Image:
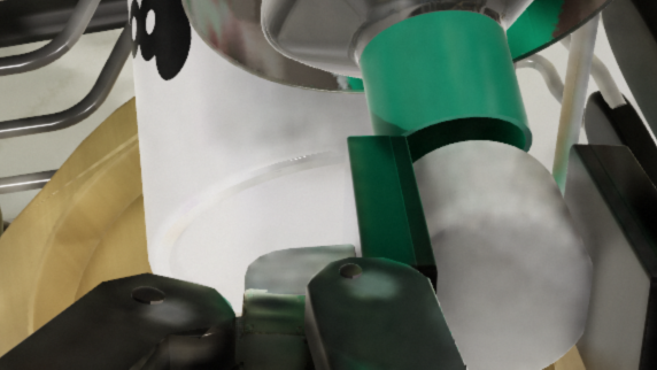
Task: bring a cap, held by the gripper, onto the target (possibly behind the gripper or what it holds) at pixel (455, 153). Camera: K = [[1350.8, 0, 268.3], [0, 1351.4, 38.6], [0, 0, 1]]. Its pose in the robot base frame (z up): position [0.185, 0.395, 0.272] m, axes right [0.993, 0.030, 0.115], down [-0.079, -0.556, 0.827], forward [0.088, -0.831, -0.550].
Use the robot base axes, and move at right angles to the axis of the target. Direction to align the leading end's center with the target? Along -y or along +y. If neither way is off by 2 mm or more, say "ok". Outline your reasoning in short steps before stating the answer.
Move right ≈ -0.3 mm, along [0.97, 0.24, 0.00]
Move to the far side ≈ -1.6 mm, along [0.24, -0.97, 0.00]
y: -0.3 × 0.24 + -1.6 × -0.97 = 1.5 mm
=> ok
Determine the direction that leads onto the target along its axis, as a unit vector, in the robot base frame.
[0.00, 0.00, -1.00]
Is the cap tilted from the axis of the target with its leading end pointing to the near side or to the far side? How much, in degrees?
far side, 35°
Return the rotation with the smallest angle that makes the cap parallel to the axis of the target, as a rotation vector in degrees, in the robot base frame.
[34, 5, 0]
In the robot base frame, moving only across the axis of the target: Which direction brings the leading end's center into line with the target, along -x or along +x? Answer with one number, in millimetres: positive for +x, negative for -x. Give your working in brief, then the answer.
Move right ≈ -0.3 mm, along [0.97, 0.24, 0.00]
Move to the far side ≈ -1.6 mm, along [0.24, -0.97, 0.00]
x: -0.3 × 0.97 + -1.6 × 0.24 = -0.7 mm
=> -0.7
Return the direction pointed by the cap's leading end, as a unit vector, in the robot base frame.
[0.09, -0.56, -0.82]
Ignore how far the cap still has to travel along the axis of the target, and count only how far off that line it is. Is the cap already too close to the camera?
No
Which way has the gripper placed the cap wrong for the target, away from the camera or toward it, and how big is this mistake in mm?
Away from the camera, 1.6 mm.
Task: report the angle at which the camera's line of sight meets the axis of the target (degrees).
63°
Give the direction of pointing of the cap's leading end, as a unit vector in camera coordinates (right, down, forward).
[-0.02, -0.38, 0.93]
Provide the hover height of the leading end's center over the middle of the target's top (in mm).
9.1 mm
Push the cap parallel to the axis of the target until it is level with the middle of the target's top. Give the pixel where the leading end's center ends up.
(458, 159)
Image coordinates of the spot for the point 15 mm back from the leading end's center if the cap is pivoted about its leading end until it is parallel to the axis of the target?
(497, 333)
